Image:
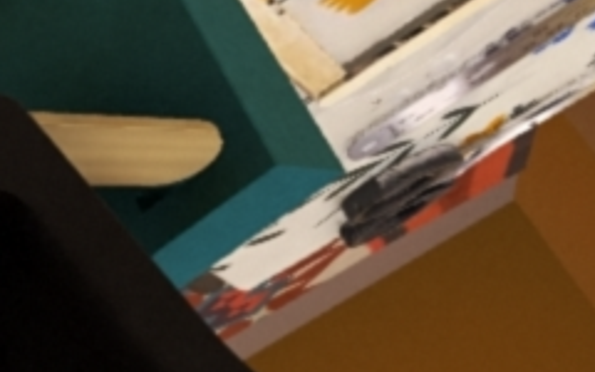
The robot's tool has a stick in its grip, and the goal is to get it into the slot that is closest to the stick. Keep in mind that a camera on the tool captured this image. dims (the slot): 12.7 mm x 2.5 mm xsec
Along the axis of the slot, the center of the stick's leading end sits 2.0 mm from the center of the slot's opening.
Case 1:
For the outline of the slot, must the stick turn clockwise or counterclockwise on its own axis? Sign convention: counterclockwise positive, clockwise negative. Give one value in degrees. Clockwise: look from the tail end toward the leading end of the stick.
-1
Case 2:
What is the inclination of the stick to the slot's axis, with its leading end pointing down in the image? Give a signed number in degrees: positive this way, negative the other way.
-3
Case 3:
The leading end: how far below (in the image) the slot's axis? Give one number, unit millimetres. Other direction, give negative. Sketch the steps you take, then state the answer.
Leading end at [211, 153], slot at [172, 179]
Gap along the axis ≈ 2.0 mm
Pushed straight in, it lands at [219, 154]
Its miss has a component of 29.1 px up in the image
Scale that way ≈ 7.98 px/mm
Offset = 29.1 / 7.98 = 3.6 mm
So: -3.6
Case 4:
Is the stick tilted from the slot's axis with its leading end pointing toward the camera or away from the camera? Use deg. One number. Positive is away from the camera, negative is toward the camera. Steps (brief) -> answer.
Leading end at [211, 153]
20 mm back along its center line: [84, 150]
If it were straight, that would be at [125, 144]
The difference has a component of 47.1 px away from the camera
At about 6.97 px/mm, that's 47.1 / 6.97 = 6.8 mm
Its tail end leans asin(6.8 / 20) = 20° that way, so its leading end points toward the camera
So: -20
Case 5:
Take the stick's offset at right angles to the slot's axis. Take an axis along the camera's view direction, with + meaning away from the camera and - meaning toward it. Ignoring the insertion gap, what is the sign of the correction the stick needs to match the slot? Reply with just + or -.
+
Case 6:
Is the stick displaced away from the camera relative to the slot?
No
